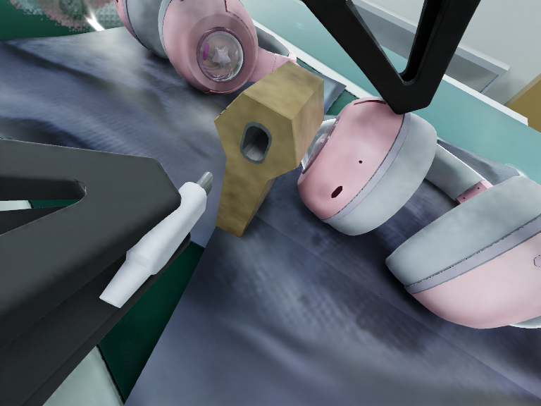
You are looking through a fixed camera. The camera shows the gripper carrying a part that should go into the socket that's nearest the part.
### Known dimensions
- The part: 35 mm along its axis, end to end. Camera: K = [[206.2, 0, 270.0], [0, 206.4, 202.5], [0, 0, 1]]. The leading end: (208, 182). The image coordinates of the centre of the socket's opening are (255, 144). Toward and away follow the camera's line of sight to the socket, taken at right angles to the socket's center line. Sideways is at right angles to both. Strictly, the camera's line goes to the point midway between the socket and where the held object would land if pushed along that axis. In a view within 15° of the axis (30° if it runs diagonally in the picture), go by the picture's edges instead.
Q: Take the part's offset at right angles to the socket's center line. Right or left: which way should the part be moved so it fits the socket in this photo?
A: right
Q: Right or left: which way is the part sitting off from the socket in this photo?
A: left
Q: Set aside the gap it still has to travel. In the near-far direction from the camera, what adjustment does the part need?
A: Move it farther from the camera.
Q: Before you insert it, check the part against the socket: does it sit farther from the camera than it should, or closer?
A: Closer
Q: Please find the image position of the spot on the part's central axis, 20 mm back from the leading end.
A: (163, 237)
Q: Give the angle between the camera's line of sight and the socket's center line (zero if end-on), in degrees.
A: 40
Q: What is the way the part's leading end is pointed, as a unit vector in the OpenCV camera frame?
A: [0.31, -0.69, 0.66]
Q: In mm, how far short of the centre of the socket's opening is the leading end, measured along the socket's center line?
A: 28.3 mm
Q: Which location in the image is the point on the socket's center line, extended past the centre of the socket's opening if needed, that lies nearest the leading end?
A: (213, 190)
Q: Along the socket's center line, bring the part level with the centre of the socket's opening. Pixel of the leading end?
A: (252, 136)
